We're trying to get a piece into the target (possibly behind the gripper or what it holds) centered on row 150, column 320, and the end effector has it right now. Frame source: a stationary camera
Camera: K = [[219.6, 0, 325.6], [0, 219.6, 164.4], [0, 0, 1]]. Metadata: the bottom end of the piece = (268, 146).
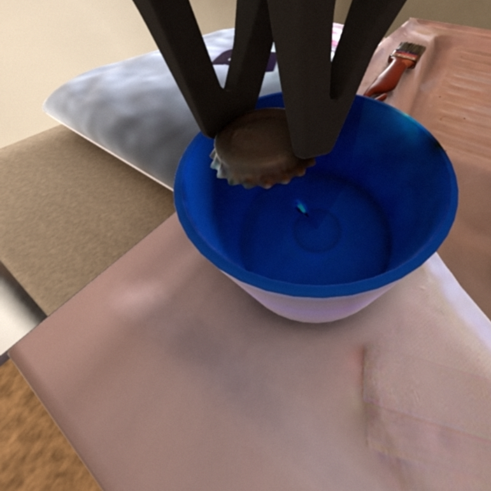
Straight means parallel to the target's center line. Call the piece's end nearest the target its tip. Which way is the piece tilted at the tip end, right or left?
Right

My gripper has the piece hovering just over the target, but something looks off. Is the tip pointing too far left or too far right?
Too far right.

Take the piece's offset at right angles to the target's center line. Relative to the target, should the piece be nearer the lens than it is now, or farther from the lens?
Farther

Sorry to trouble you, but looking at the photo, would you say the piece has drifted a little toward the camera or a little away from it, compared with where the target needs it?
toward
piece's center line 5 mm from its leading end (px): (264, 133)
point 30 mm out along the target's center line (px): (322, 66)
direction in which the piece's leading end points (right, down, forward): [0.01, 0.70, 0.71]
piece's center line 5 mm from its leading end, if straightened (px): (265, 133)
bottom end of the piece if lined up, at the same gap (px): (320, 131)
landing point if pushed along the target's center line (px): (271, 166)
